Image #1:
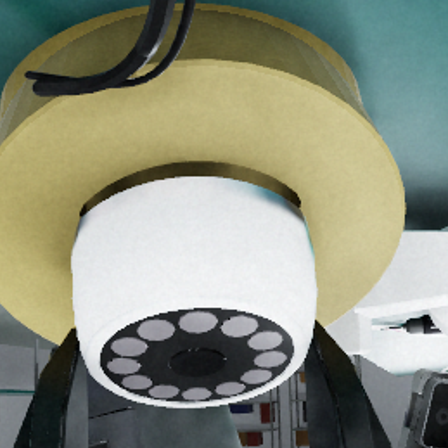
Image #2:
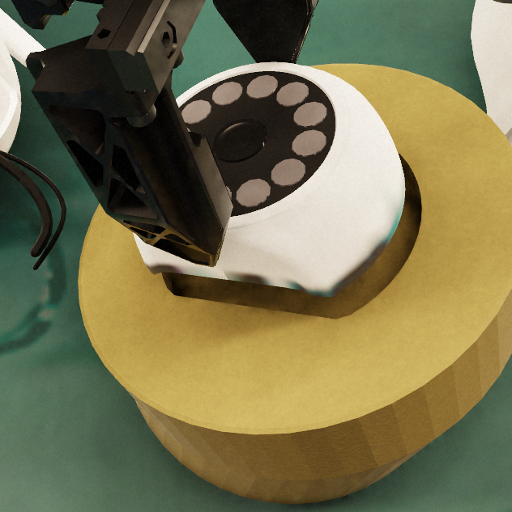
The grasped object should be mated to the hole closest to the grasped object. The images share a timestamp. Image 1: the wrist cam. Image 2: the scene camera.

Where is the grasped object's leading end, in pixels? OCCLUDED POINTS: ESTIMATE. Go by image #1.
(191, 279)
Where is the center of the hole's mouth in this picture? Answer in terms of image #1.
(191, 264)
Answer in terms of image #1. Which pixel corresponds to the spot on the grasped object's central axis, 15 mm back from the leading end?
(194, 320)
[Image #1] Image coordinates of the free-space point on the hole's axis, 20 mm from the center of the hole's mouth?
(196, 316)
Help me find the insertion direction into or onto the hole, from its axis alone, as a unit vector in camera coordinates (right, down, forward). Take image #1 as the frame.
[-0.04, -0.84, 0.54]
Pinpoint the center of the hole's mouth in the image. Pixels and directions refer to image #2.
(283, 221)
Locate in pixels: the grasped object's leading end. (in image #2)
(267, 205)
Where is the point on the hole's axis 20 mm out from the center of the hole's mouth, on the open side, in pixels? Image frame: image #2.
(266, 179)
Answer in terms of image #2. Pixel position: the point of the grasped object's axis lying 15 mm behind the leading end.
(253, 173)
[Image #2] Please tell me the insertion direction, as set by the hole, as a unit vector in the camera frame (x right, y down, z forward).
[0.32, 0.54, 0.78]
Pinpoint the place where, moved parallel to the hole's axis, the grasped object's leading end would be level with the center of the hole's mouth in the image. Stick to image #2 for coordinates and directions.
(274, 222)
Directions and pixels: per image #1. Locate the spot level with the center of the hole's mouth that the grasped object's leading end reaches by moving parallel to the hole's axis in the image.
(189, 258)
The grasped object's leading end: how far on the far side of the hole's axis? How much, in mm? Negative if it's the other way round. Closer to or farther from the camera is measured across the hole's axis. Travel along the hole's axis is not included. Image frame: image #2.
1.2
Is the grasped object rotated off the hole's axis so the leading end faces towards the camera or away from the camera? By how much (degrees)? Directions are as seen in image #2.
1° away
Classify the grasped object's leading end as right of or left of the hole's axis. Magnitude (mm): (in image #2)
2.8 mm left
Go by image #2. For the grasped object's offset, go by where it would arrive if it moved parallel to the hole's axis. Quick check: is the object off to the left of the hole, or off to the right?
It's off to the left.
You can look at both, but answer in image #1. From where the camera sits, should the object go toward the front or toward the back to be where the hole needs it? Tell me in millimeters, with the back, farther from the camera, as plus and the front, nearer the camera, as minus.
+3.0 mm
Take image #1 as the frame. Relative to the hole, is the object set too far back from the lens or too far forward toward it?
Too far forward toward the lens, 3.0 mm.
